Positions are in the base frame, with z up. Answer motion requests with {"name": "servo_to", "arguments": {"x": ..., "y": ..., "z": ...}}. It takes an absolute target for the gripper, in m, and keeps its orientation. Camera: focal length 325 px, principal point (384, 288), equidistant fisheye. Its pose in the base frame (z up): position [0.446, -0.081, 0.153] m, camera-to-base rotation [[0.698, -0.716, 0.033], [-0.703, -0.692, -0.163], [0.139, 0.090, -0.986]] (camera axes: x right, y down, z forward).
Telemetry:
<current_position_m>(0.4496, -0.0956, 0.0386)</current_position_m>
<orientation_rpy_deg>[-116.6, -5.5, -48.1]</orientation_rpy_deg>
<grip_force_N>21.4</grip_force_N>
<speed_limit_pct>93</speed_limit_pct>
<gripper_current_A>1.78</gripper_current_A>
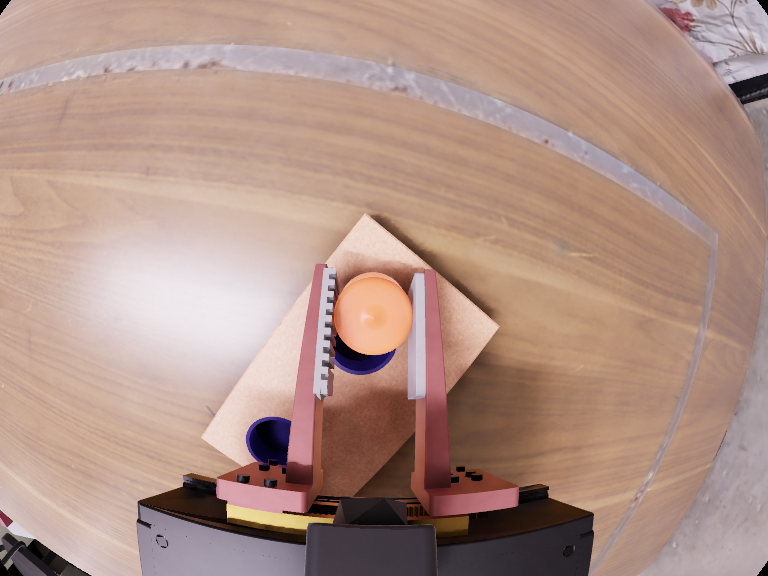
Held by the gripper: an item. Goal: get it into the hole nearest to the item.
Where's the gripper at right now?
(0.4496, -0.0956, 0.0386)
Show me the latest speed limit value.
93%
